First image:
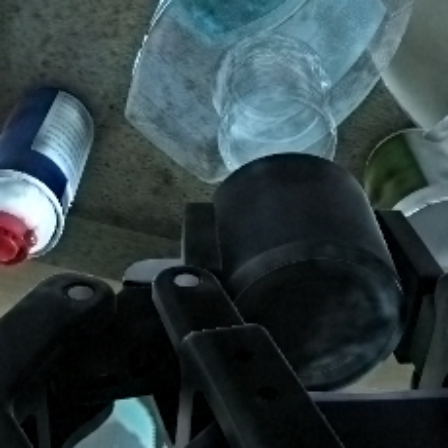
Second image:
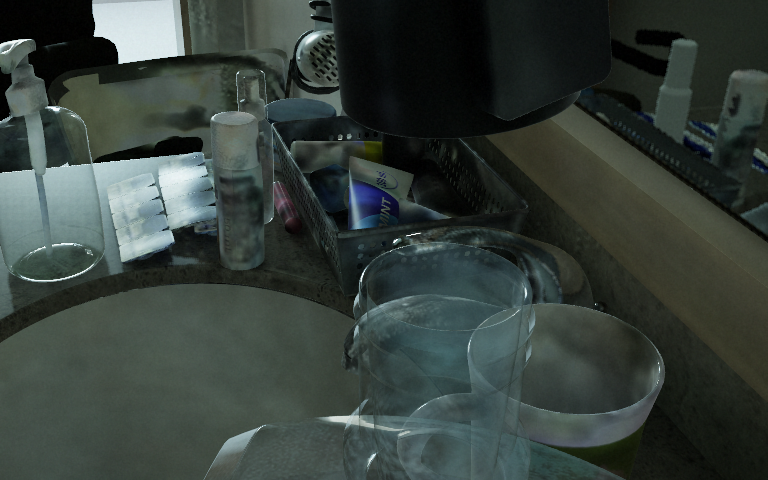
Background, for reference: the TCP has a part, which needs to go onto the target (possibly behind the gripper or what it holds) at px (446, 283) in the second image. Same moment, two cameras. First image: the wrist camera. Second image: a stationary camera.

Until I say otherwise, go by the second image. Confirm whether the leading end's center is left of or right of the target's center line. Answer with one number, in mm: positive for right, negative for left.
0.1
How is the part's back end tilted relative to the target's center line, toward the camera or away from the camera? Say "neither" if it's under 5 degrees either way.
neither
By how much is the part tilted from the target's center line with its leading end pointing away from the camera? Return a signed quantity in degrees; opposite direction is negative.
1
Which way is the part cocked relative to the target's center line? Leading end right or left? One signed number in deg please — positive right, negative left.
7
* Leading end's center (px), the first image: (287, 226)
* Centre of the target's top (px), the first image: (278, 149)
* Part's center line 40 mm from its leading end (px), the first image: (311, 323)
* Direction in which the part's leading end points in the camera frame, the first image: [0.03, -0.38, 0.92]
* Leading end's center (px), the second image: (458, 94)
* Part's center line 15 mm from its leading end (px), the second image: (452, 9)
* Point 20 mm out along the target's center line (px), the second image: (451, 191)
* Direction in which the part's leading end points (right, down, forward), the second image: [0.10, 0.87, 0.48]
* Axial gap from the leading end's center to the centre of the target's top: 39.0 mm
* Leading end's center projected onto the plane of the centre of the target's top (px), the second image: (446, 282)
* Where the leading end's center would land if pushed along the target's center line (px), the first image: (278, 149)
